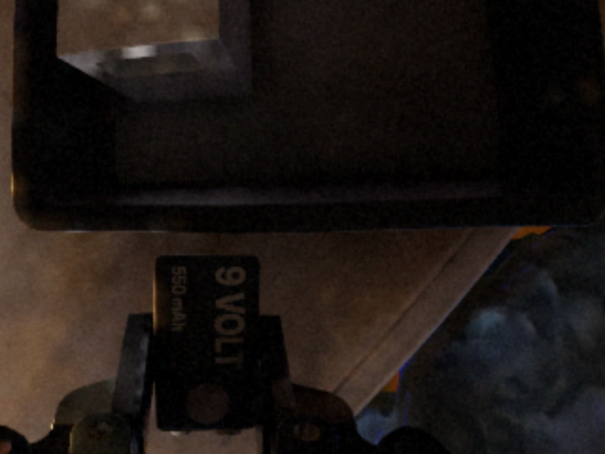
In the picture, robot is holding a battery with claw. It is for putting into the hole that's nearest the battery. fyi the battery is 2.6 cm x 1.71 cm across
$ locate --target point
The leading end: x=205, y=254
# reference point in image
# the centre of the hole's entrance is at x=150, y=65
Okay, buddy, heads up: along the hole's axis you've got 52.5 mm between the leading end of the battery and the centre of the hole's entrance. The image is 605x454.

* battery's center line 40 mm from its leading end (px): x=204, y=404
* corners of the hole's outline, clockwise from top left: x=92, y=62, x=190, y=52, x=205, y=70, x=116, y=78
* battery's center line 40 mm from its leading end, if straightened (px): x=207, y=403
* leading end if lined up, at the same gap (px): x=152, y=252
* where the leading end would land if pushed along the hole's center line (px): x=202, y=53
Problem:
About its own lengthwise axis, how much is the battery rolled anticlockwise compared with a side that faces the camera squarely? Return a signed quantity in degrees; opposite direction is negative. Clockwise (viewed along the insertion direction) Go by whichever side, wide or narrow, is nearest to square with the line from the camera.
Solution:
-6
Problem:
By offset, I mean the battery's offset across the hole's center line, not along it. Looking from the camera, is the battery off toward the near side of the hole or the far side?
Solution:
Near side
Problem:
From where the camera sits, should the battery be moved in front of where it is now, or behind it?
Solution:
behind
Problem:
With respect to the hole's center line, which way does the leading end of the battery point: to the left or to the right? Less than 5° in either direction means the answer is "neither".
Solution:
neither
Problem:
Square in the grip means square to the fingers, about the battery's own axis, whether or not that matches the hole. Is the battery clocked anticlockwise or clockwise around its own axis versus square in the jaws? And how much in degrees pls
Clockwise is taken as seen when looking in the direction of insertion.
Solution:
clockwise, 6°
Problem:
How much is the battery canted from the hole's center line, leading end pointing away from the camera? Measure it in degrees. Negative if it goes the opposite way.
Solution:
1
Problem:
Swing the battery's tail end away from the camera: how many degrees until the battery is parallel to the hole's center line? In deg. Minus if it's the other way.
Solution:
1
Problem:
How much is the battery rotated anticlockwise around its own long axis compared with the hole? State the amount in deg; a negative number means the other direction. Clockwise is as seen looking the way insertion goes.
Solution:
-18
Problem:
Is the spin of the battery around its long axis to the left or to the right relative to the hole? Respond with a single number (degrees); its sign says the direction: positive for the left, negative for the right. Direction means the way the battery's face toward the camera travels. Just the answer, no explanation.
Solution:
-18
